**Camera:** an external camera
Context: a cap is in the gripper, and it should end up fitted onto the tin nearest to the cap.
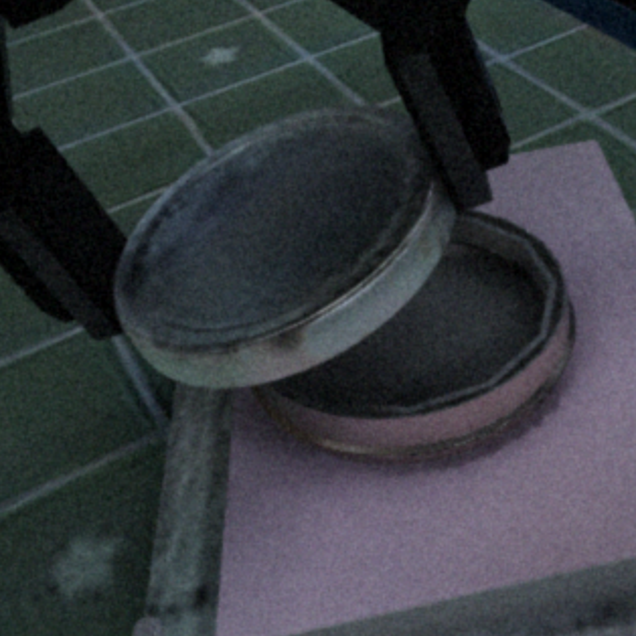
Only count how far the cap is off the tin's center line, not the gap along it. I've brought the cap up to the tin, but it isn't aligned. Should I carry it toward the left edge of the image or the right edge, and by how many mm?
The right edge, 19 mm
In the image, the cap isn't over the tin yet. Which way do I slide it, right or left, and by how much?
Right, 19 mm
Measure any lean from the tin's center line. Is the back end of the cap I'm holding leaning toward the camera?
Yes.
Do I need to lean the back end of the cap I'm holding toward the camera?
No.
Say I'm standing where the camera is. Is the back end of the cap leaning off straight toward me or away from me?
Toward
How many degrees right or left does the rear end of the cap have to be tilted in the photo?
14° right.
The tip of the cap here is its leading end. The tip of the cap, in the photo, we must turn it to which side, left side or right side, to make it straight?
left
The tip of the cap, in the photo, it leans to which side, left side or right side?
right
